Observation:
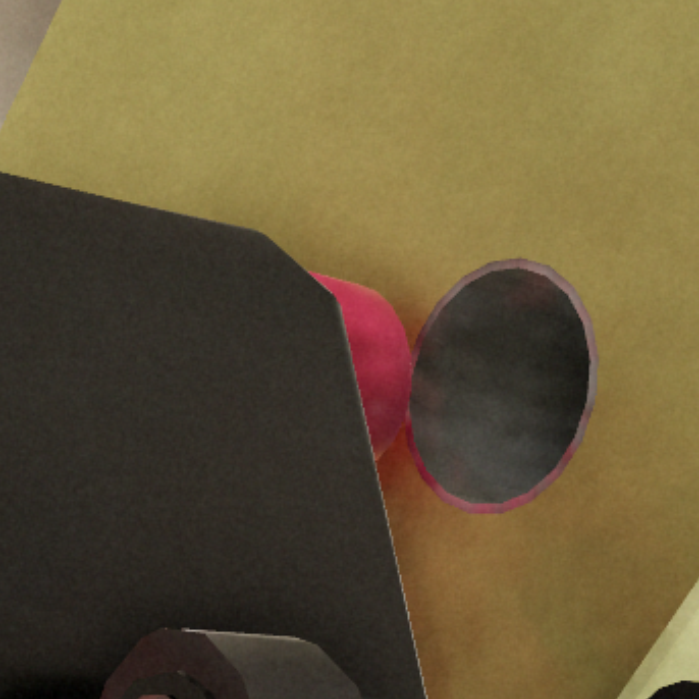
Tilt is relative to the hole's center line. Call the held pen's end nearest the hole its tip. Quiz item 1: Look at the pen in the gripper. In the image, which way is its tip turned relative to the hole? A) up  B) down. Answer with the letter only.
A

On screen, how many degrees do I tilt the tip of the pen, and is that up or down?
8°, down

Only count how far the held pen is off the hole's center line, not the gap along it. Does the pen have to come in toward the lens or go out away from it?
in

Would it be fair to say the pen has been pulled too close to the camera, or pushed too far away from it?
pushed

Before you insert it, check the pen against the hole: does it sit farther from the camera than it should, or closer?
Farther
